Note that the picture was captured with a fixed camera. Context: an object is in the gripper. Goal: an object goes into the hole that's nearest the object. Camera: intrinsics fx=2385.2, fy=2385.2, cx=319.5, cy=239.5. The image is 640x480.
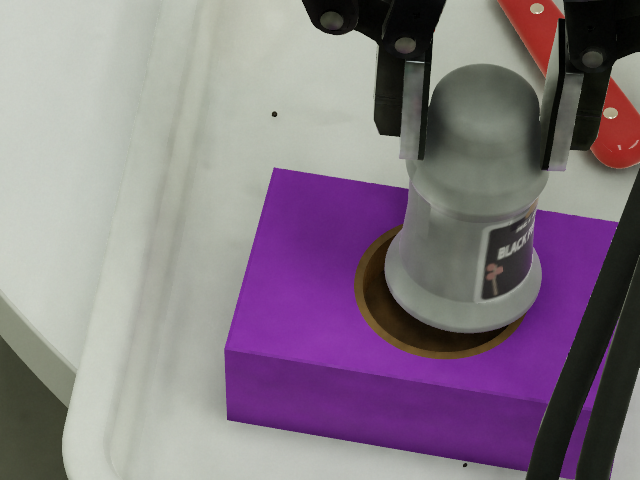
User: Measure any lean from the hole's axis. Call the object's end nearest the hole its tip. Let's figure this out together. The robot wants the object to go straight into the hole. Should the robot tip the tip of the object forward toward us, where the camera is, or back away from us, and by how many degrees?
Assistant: Back away from us, 5 degrees.
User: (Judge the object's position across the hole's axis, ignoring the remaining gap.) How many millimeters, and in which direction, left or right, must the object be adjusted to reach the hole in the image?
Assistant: 5.4 mm, left
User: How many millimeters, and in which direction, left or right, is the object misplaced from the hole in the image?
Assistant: 5.4 mm, right
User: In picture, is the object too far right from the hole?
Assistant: Yes
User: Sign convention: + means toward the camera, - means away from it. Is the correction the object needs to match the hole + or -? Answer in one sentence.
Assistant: The correction is +.
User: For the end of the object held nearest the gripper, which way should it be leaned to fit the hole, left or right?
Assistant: left
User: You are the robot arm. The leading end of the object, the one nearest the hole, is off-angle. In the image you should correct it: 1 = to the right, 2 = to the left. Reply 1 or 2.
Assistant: 1
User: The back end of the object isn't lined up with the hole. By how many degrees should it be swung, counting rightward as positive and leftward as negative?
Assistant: -2°
